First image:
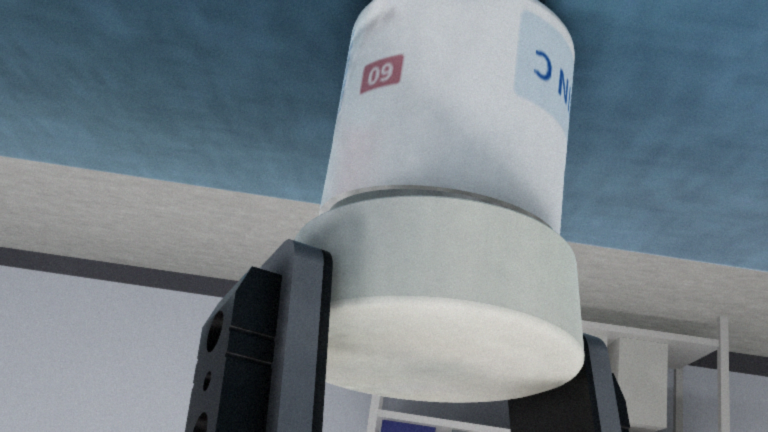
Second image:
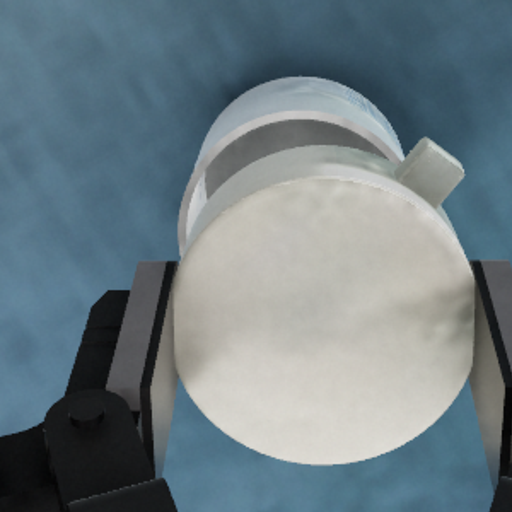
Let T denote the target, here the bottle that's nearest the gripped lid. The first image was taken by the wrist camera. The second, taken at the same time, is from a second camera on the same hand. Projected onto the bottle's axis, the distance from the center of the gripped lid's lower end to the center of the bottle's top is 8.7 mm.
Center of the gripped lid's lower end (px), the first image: [432, 264]
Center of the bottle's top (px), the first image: [436, 235]
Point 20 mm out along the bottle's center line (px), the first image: [424, 332]
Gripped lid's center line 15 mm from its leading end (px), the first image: [427, 340]
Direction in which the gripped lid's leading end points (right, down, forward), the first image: [0.08, -0.88, 0.47]
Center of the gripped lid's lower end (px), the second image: [322, 277]
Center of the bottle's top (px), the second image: [301, 232]
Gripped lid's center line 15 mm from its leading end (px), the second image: [323, 315]
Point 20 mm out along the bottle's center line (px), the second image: [300, 263]
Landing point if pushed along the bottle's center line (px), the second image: [321, 263]
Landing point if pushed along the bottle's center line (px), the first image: [437, 222]
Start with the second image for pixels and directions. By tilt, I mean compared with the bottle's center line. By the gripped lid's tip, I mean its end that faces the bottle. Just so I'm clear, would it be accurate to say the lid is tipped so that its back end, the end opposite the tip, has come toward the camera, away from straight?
No
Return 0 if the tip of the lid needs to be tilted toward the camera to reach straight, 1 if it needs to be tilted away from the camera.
1
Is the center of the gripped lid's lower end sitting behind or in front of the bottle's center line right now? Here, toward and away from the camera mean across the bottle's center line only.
Behind
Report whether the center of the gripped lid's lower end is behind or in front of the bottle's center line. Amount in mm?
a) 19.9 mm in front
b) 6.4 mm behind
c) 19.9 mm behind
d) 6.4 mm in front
b
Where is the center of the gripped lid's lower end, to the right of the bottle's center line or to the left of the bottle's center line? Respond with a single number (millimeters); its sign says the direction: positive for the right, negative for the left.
3.9
